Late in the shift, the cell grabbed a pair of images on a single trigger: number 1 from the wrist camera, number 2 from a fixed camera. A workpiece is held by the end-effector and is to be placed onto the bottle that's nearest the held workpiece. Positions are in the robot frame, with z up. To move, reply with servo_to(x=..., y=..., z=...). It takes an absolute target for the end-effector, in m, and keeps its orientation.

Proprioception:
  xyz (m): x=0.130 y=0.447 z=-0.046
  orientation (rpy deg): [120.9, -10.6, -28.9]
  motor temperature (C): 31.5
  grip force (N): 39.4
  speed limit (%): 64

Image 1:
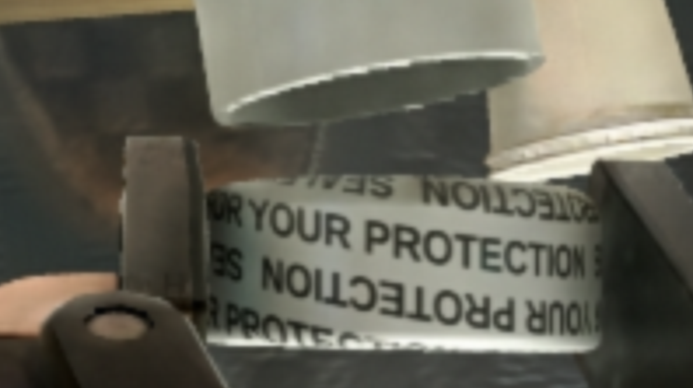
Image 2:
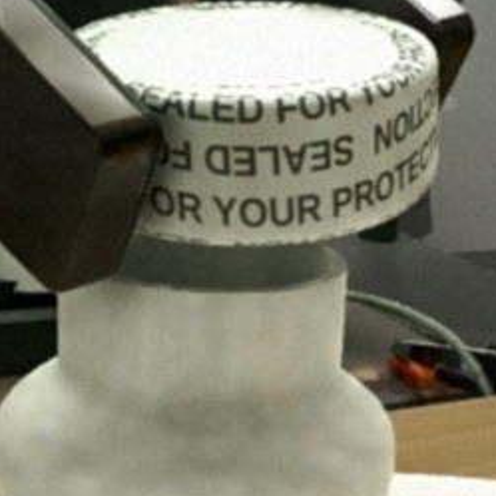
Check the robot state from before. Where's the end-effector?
x=0.130 y=0.447 z=-0.046

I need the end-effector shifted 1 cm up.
servo_to(x=0.130, y=0.447, z=-0.036)
